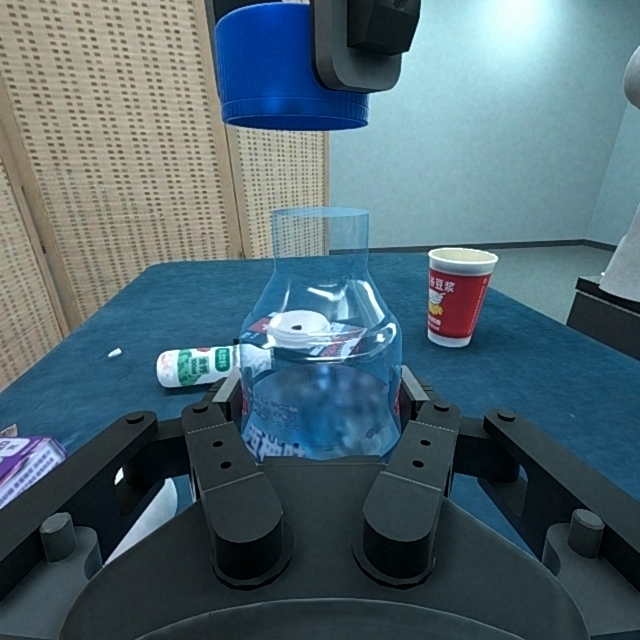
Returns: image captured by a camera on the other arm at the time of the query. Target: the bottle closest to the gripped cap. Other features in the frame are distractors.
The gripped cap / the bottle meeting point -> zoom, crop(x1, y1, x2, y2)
crop(150, 0, 460, 310)
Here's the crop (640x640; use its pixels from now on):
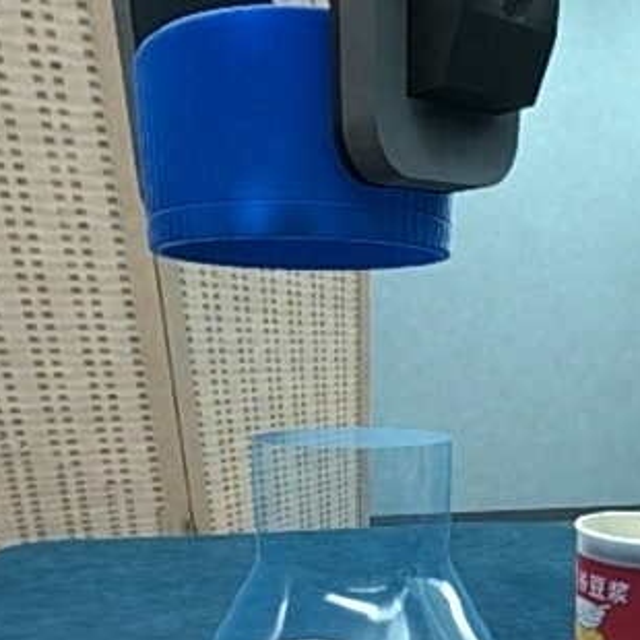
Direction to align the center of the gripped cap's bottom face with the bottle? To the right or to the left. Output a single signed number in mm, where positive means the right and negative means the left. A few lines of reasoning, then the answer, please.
Leading end at (302, 257), bottle at (352, 435)
Gap along the axis ≈ 24.6 mm
Pushed straight on, it lands at (307, 444)
Its miss has a component of 44.2 px to the left
Scale that way ≈ 6.25 px/mm
Offset = 44.2 / 6.25 = 7.1 mm
=> 7.1
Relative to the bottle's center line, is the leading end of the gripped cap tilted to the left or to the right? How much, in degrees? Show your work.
Leading end at (302, 257)
20 mm back along its center line: (299, 72)
If it were straight, that would be at (296, 73)
The difference has a component of 3.0 px to the right
At about 8.0 px/mm, that's 3.0 / 8.0 = 0.4 mm
Its top leans asin(0.4 / 20) = 1° that way, so its leading end points to the left
=> Left, 1°
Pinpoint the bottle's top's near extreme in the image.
(355, 447)
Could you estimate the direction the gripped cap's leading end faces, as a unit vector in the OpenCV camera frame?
[-0.01, 0.91, 0.42]
